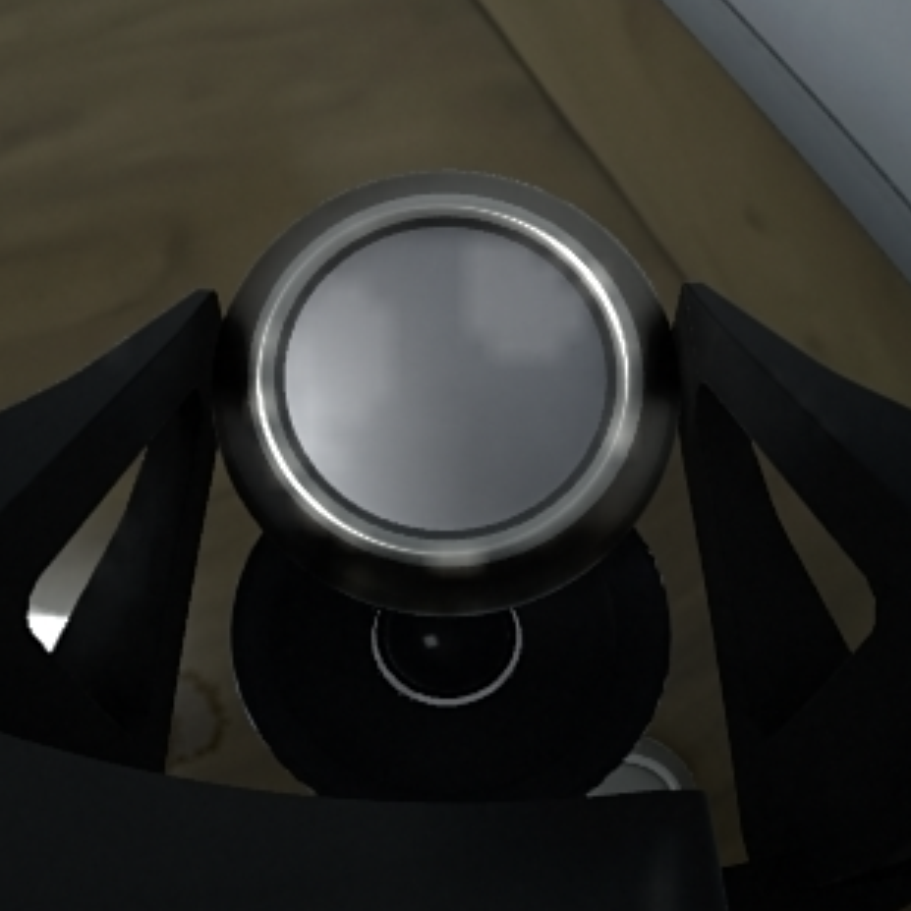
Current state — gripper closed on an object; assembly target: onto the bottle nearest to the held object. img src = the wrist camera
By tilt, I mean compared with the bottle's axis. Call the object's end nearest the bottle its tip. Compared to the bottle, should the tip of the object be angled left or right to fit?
Left.

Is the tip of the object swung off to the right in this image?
Yes.

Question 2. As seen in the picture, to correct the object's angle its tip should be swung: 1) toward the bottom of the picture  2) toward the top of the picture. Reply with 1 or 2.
1

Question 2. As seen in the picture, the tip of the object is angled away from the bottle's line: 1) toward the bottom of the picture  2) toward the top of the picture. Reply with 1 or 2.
2

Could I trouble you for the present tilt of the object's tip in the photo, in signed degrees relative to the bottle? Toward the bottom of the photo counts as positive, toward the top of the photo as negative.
-6.4°

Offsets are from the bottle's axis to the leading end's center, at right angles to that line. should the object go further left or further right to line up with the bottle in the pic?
further right

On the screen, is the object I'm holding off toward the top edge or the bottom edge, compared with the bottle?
top
